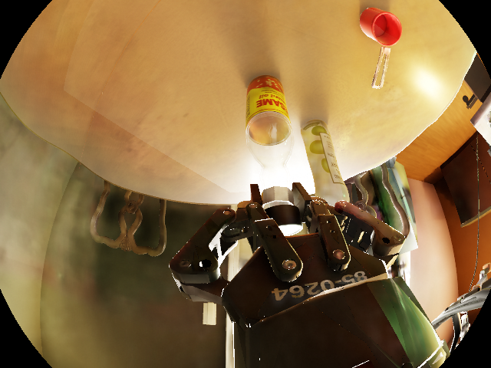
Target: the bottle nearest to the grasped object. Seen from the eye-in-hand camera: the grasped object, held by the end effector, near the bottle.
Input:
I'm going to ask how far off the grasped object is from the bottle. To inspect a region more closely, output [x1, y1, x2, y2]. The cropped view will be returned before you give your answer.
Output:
[230, 180, 330, 280]
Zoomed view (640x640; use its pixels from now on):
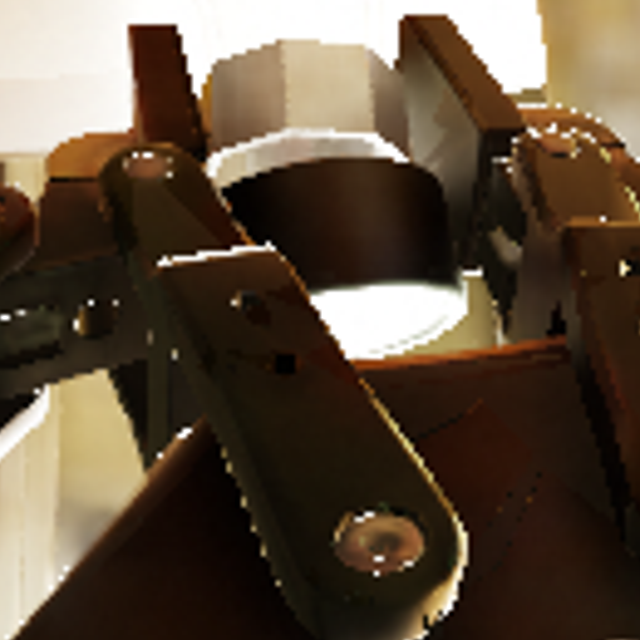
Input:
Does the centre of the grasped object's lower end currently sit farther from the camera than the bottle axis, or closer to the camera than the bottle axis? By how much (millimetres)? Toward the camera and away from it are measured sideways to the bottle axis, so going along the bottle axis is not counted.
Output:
Closer, 6.1 mm
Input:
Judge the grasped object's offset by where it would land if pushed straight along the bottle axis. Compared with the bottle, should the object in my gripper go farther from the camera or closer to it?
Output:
It should go farther from the camera.
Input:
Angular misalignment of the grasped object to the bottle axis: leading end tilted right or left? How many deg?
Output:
Left, 5°
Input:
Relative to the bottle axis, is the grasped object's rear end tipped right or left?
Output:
Right
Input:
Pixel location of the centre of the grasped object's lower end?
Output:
(312, 211)
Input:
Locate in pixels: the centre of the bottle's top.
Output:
(305, 175)
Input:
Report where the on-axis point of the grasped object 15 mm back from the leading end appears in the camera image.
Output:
(329, 319)
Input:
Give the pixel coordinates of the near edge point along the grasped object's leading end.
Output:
(309, 155)
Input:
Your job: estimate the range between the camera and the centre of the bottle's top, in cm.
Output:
16.6 cm
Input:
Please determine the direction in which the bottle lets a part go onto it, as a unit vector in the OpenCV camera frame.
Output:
[0.02, -0.86, 0.52]
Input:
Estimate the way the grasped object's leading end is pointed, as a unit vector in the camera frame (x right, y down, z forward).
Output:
[-0.07, -0.84, 0.54]
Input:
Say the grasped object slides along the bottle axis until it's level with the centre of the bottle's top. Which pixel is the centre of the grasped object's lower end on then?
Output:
(308, 157)
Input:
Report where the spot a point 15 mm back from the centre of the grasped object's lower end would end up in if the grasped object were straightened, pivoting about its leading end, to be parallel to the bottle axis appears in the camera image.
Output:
(318, 320)
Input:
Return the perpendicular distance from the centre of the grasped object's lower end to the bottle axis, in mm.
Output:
6.1 mm
